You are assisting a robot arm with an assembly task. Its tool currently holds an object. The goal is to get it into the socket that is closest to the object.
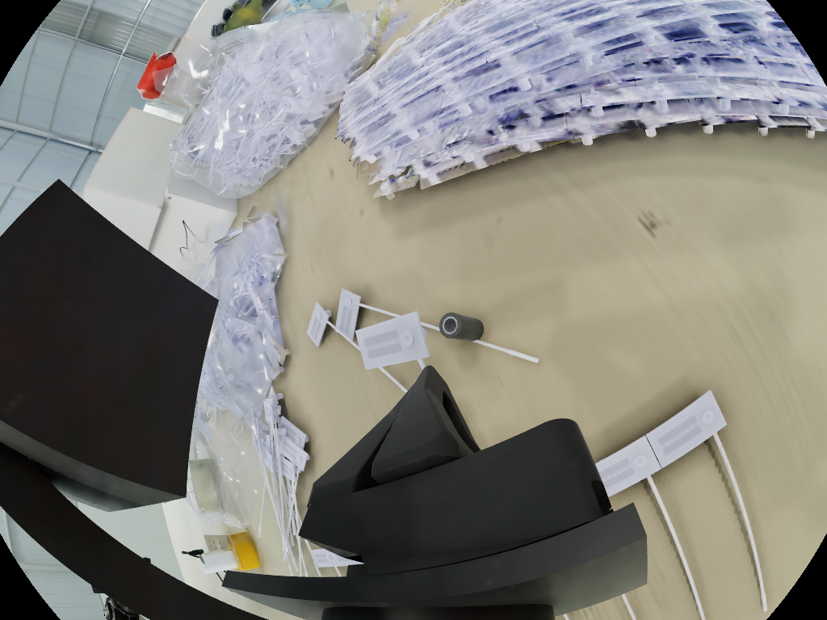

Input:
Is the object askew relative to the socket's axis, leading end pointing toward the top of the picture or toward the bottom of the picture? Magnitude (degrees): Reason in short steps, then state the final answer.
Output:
Leading end at (421, 333)
10 mm back along its center line: (409, 337)
If it were straight, that would be at (408, 332)
The difference has a component of 5.3 px toward the bottom of the picture
At about 2.28 px/mm, that's 5.3 / 2.28 = 2.3 mm
Its rear end leans asin(2.3 / 10) = 13° that way, so its leading end points toward the top of the picture
Answer: Up, 13°
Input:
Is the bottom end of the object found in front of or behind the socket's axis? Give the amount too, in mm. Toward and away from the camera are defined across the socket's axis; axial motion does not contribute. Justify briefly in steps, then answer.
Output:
Leading end at (421, 333), socket at (450, 325)
Gap along the axis ≈ 29.8 mm
Pushed straight in, it lands at (454, 338)
Its miss has a component of 6.5 px toward the viewer
Scale that way ≈ 1.57 px/mm
Offset = 6.5 / 1.57 = 4.1 mm
Answer: In front, 4.1 mm
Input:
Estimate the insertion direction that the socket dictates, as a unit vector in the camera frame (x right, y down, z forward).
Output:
[0.61, 0.14, 0.78]
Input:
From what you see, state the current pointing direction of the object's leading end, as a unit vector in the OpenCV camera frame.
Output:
[0.56, -0.10, 0.82]
